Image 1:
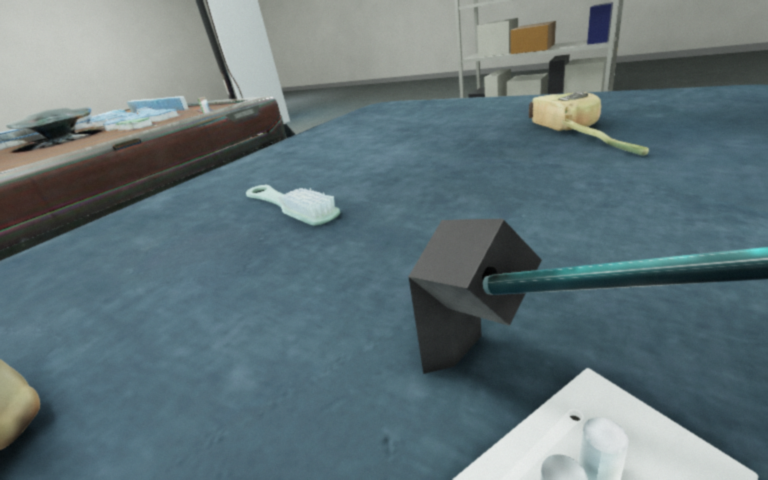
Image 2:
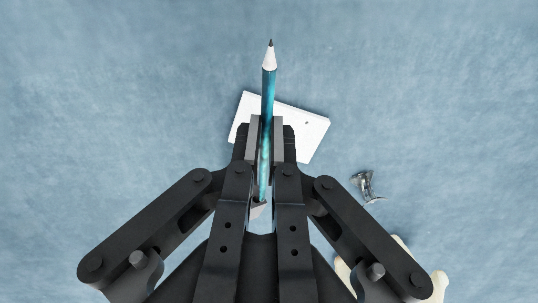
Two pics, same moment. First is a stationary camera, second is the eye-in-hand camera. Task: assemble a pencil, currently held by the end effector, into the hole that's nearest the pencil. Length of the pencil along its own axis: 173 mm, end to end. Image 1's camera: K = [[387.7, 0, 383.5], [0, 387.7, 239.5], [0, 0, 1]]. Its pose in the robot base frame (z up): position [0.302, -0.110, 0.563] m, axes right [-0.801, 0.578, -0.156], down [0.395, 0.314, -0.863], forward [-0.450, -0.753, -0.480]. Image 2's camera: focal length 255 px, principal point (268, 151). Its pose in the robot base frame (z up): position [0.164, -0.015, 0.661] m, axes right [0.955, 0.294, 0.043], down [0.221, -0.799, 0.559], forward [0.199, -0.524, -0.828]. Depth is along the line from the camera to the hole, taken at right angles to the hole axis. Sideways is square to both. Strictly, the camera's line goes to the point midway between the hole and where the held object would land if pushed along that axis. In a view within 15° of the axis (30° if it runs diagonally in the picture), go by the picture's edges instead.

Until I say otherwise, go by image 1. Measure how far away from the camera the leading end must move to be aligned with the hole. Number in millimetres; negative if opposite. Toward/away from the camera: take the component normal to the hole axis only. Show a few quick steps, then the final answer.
Image 1: leading end at (486, 285), hole at (490, 277)
Image 2: leading end at (261, 198), hole at (256, 199)
Let g be the gap along the axis, d the offset away from image 1's camera, and s the offset downward in image 1
s ≈ 3.1 mm
In image 1 it looks -0.8 mm out along the axis: 0.72 g + 0.7 d - 0.01 s = -0.8
In image 2 it looks 4.0 mm across the axis (right is positive): -0.98 d + 0.19 s = 4.0
Solving: g = 2.3 mm, d = -3.5 mm
Final answer: 3.5
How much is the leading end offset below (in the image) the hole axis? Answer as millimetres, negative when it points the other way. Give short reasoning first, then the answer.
Leading end at (486, 285), hole at (490, 277)
Gap along the axis ≈ 2.3 mm
Pushed straight in, it lands at (482, 284)
Its miss has a component of 8.6 px down in the image
Scale that way ≈ 2.76 px/mm
Offset = 8.6 / 2.76 = 3.1 mm
Final answer: 3.1
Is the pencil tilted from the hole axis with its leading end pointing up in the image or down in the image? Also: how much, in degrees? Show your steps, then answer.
Leading end at (486, 285)
50 mm back along its center line: (650, 272)
If it were straight, that would be at (636, 312)
The difference has a component of 42.4 px up in the image
At about 3.98 px/mm, that's 42.4 / 3.98 = 10.7 mm
Its tail end leans asin(10.7 / 50) = 12° that way, so its leading end points down in the image
Final answer: down, 12°
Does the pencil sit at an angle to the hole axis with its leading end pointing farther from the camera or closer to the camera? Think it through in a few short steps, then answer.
If it were straight, the pencil would be seen about 46° from end-on
It's seen about 55° from end-on
Its tail end leans 55 - 46 = 9° farther from the camera, so its leading end points closer to the camera
Final answer: closer
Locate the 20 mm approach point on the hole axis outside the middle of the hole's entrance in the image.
(536, 284)
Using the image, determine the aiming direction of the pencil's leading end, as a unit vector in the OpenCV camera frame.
[-0.65, 0.15, 0.75]
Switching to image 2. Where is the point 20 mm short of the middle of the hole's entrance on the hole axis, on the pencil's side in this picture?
(262, 189)
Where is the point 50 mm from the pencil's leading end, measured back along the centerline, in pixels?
(263, 175)
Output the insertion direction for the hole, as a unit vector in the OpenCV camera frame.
[-0.29, 0.59, 0.76]
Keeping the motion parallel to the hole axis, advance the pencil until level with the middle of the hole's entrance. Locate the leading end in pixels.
(261, 199)
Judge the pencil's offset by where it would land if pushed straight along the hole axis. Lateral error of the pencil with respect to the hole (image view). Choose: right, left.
Right
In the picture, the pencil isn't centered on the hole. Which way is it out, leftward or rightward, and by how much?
Rightward, 4.0 mm
